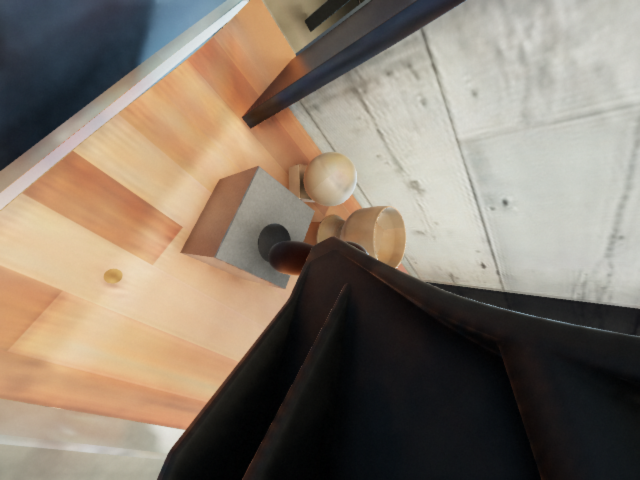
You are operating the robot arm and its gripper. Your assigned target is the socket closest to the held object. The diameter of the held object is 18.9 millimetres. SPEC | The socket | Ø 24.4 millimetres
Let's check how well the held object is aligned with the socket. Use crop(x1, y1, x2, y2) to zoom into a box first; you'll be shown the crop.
crop(250, 210, 360, 320)
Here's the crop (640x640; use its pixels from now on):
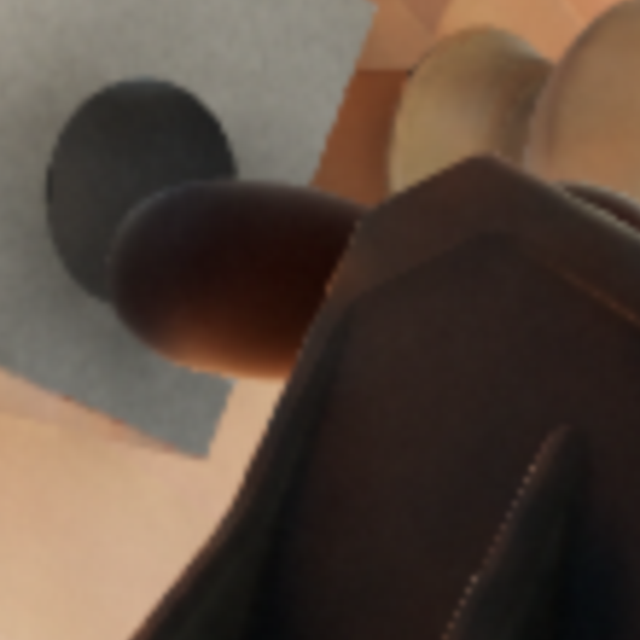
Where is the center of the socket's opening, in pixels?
(146, 194)
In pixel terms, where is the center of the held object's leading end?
(180, 271)
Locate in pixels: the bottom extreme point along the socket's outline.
(138, 311)
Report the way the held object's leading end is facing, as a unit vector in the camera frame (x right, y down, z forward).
[-0.53, 0.01, 0.85]
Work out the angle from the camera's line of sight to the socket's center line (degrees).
36
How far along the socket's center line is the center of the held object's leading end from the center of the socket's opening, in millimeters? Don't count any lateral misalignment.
3.6 mm
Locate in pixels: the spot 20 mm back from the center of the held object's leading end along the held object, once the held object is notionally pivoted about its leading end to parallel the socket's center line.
(309, 283)
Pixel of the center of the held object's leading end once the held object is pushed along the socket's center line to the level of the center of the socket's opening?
(160, 269)
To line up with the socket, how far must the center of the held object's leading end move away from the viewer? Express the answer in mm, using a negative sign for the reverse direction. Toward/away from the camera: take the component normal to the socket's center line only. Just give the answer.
-2.4
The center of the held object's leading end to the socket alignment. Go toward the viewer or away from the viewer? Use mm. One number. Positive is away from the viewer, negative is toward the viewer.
-2.4
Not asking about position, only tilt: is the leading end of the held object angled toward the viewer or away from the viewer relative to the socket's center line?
Away
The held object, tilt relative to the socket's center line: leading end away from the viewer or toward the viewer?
Away
